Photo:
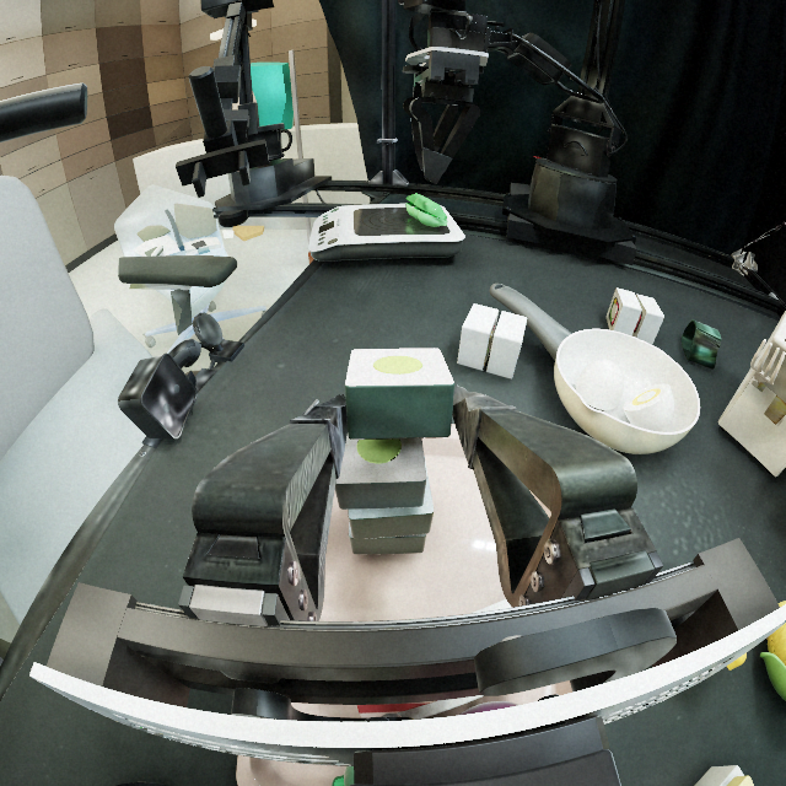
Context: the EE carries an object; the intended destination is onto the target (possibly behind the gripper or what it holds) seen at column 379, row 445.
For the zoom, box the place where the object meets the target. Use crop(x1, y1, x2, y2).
crop(300, 340, 530, 570)
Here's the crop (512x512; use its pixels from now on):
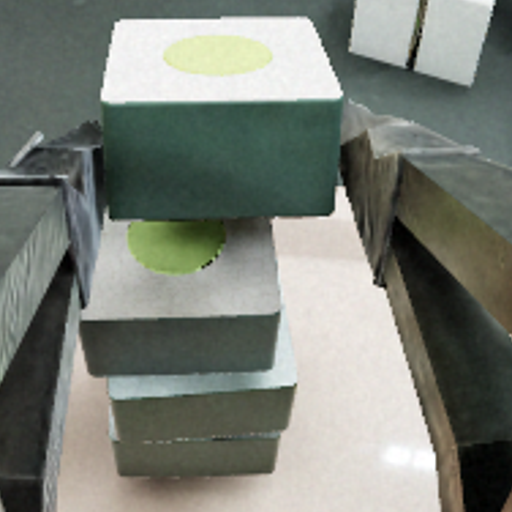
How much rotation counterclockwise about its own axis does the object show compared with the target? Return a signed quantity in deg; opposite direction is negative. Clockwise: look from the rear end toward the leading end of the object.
-1
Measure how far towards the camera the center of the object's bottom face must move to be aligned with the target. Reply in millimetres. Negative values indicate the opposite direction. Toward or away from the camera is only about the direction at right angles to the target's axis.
3
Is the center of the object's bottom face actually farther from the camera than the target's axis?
yes
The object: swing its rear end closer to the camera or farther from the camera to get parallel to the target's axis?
closer
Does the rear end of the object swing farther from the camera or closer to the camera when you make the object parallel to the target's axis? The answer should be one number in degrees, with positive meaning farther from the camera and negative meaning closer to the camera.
-18
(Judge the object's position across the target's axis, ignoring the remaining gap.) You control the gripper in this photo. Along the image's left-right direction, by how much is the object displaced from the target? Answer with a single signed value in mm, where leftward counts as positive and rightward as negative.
-8 mm
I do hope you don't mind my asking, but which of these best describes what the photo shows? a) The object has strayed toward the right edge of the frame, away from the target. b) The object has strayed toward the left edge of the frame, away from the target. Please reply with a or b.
a
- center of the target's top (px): (175, 233)
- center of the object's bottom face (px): (217, 166)
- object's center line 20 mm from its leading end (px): (217, 60)
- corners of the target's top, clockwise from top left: (82, 163), (265, 158), (284, 313), (72, 320)
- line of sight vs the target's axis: 39°
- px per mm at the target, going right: 5.3
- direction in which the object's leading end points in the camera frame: [0.00, 0.90, 0.43]
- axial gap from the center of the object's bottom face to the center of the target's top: 15 mm
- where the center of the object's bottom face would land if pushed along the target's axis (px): (216, 219)
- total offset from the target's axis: 8 mm
